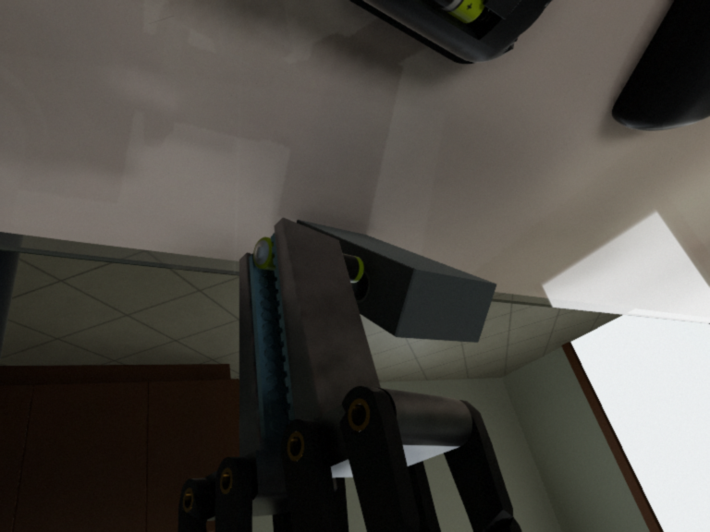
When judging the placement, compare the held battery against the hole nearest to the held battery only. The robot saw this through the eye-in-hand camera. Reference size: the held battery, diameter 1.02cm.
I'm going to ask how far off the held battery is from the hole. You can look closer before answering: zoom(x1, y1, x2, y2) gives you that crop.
zoom(320, 210, 420, 310)
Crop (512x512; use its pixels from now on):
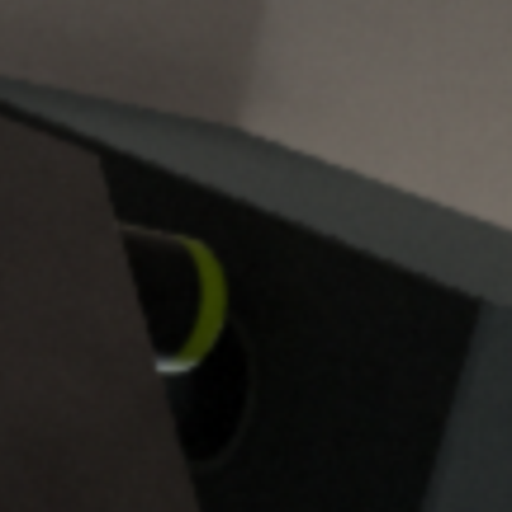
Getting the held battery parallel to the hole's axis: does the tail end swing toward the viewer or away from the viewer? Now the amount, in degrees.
Away, 11°
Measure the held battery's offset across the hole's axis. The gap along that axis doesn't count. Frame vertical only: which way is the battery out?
Toward the top
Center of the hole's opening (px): [204, 389]
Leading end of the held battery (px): [180, 306]
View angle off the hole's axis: 54°
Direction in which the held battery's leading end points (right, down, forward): [0.69, 0.13, 0.72]
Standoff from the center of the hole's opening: 3.3 mm
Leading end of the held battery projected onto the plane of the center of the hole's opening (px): [215, 312]
